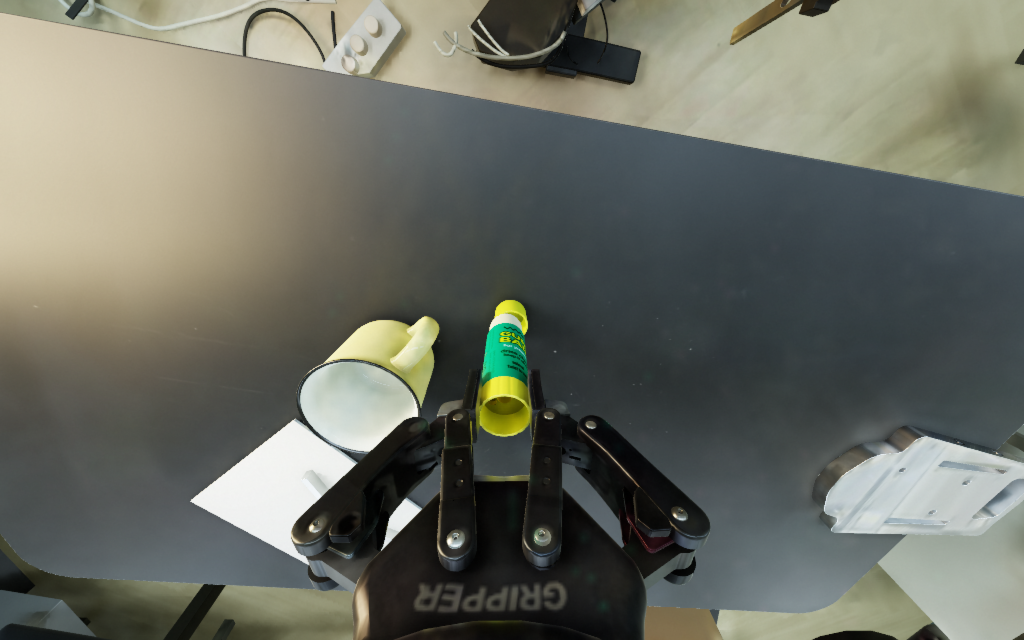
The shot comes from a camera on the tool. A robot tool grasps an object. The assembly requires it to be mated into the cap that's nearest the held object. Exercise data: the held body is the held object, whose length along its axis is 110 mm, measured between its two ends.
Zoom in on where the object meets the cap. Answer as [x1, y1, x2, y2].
[450, 270, 580, 400]
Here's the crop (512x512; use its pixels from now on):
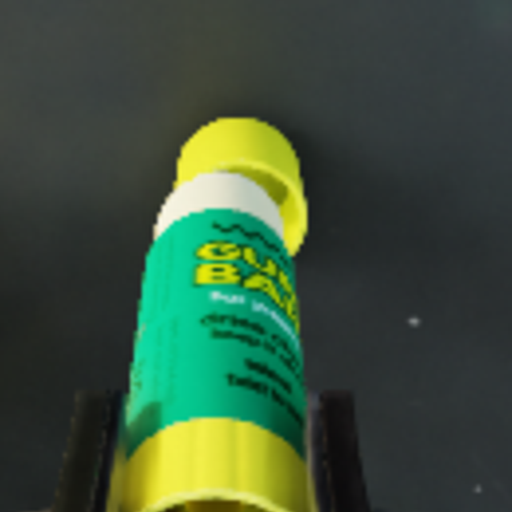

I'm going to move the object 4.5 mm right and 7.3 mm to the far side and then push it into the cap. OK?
Yes. It's already straight, so go ahead.

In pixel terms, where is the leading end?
(220, 222)

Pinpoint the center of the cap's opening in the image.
(240, 221)

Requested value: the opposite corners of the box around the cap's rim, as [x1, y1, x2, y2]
[180, 166, 300, 274]

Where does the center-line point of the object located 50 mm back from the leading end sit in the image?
(218, 344)

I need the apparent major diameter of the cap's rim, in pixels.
120 px

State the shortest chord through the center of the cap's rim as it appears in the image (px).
106 px

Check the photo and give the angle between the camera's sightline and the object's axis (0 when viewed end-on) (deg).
26 deg

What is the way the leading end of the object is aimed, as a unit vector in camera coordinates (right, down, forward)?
[-0.01, -0.42, 0.91]

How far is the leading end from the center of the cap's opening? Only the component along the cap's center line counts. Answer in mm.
15.3 mm

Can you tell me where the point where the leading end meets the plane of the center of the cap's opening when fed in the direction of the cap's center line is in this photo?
(219, 193)
